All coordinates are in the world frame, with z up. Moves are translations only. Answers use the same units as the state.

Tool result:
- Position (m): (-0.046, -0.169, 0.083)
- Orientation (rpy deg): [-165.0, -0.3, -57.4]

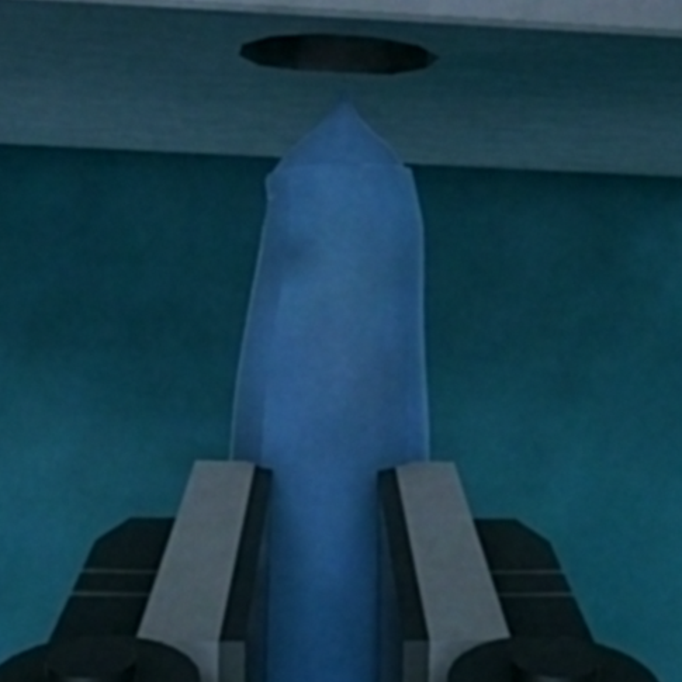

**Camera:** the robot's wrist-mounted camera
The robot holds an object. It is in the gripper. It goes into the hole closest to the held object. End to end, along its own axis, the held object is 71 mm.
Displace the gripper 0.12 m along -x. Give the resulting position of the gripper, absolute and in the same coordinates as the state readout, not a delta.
(-0.166, -0.169, 0.083)
